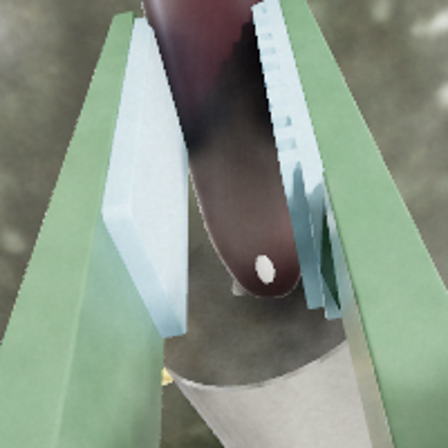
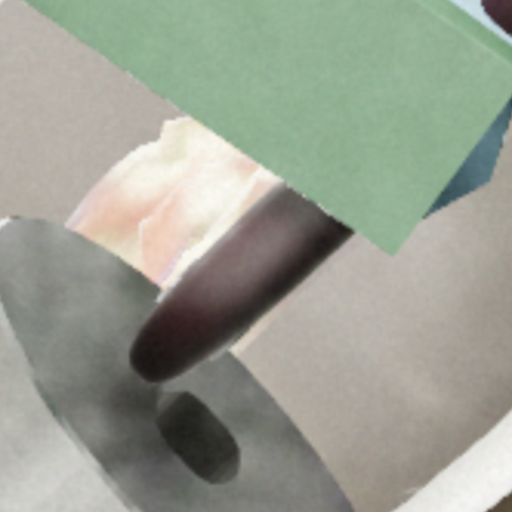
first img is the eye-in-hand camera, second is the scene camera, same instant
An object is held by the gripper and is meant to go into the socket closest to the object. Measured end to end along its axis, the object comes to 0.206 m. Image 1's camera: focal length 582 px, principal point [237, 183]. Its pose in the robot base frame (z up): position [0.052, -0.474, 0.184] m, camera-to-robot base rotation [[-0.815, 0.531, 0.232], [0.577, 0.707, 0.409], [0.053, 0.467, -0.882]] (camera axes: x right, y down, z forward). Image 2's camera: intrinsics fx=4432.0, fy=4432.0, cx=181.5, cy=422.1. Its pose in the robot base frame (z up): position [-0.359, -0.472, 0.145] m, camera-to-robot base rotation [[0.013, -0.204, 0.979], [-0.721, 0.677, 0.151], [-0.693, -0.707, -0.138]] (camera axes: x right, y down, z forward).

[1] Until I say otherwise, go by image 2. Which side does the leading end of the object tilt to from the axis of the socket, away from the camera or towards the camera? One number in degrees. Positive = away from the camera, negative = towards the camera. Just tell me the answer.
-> 14

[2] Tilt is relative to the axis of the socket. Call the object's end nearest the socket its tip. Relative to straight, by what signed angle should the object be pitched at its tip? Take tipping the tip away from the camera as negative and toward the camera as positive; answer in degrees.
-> +14°

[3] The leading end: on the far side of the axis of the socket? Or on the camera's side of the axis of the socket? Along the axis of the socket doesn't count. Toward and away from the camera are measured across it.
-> Camera's side

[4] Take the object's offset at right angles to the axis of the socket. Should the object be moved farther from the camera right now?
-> Yes

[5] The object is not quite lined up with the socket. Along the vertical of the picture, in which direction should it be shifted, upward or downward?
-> Downward

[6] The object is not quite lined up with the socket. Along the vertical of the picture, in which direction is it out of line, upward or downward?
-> Upward
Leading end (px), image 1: [273, 292]
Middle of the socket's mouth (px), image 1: [270, 272]
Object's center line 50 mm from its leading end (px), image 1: [219, 63]
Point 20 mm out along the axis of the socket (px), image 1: [229, 203]
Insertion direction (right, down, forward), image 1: [0.44, 0.78, 0.44]
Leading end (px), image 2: [147, 364]
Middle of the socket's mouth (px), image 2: [198, 436]
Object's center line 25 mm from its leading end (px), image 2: [304, 219]
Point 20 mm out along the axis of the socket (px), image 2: [338, 311]
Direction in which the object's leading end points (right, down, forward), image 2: [-0.63, 0.57, 0.53]
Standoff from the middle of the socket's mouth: 2 mm
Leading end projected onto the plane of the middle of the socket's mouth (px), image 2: [135, 375]
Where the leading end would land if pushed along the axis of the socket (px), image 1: [277, 298]
